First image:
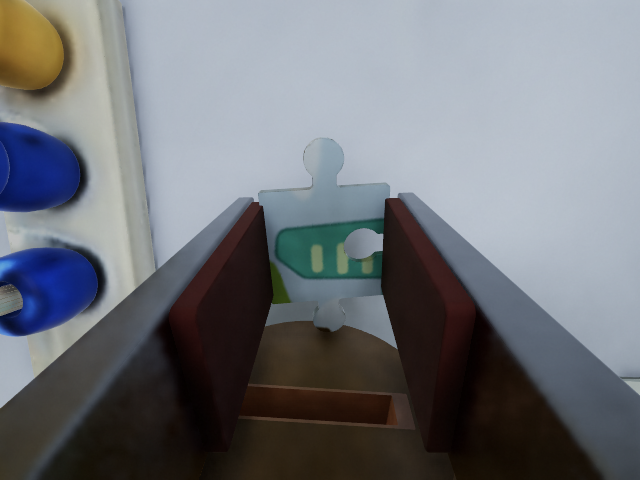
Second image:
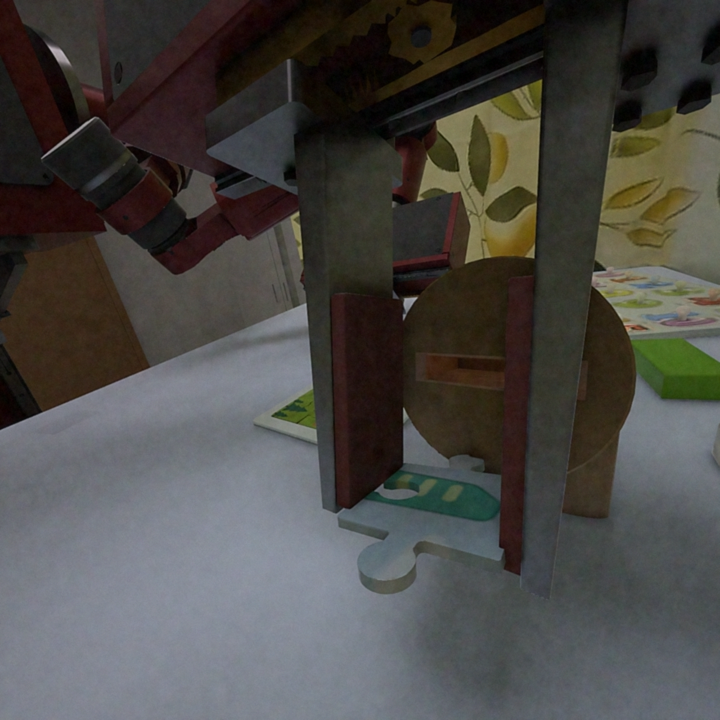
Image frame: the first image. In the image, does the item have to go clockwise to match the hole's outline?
Yes.

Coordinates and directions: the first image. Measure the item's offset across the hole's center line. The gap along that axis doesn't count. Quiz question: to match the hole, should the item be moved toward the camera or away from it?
Toward it

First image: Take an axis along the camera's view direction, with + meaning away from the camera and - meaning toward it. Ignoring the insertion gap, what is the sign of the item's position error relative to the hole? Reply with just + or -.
+

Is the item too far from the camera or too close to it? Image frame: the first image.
Too far from the camera, by 23.1 mm.

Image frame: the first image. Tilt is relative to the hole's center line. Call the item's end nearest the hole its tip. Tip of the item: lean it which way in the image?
Left

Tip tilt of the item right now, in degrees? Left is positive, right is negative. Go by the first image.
-5°

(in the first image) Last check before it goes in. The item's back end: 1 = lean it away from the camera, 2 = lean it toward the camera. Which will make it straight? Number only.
1

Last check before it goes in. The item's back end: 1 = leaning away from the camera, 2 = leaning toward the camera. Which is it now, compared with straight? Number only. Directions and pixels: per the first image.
2

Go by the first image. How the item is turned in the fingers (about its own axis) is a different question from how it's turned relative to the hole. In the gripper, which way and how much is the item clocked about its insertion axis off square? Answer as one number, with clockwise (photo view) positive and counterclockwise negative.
-7°

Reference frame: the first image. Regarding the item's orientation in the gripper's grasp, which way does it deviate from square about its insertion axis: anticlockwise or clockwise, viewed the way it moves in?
Anticlockwise

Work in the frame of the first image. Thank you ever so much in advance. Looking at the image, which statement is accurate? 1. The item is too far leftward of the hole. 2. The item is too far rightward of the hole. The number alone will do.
2

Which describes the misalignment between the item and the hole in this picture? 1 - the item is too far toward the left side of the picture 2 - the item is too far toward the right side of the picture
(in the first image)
2

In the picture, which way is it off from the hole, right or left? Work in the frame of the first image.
right
